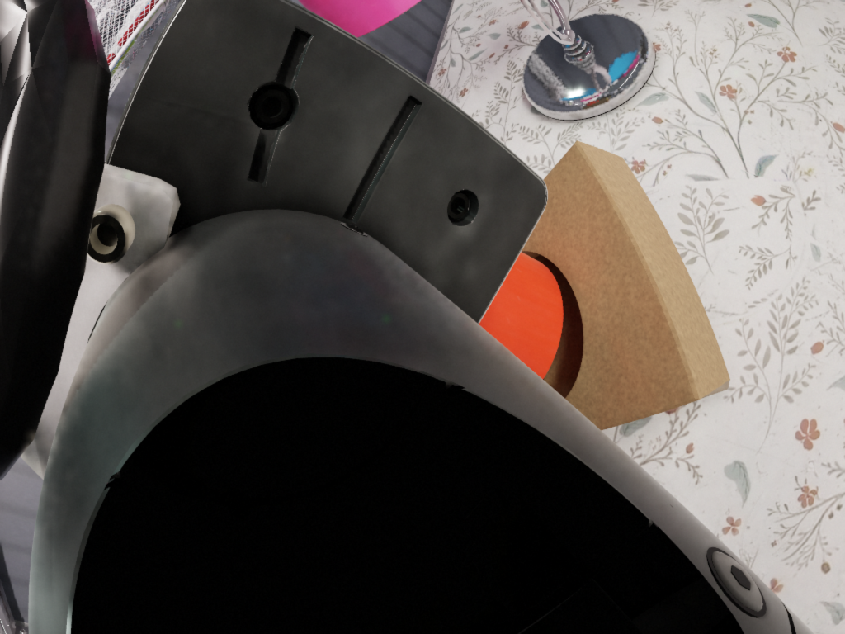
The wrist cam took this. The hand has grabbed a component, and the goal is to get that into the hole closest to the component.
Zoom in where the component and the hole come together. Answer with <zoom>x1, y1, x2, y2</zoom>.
<zoom>350, 210, 630, 490</zoom>
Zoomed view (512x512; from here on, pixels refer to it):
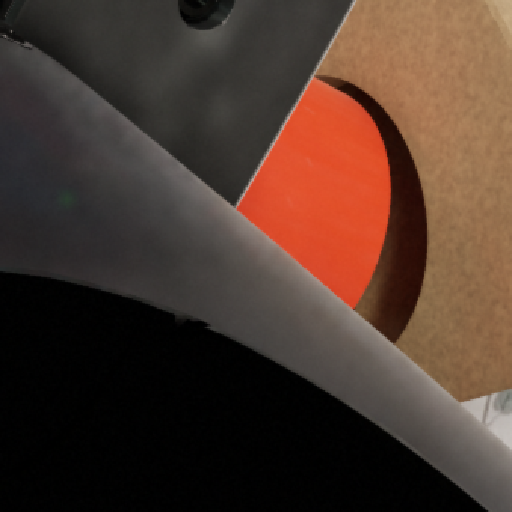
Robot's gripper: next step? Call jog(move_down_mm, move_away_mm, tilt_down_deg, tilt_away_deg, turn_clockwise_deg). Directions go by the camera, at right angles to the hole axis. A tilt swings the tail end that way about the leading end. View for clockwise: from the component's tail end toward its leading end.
jog(0.8, 0.2, 22, 7, 0)
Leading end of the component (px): (270, 228)
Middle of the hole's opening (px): (315, 225)
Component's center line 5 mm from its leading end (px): (257, 222)
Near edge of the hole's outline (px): (426, 211)
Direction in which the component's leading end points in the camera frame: [0.83, 0.31, 0.46]
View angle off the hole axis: 51 degrees
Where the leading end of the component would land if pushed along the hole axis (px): (315, 222)
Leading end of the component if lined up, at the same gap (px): (270, 230)
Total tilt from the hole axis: 23 degrees
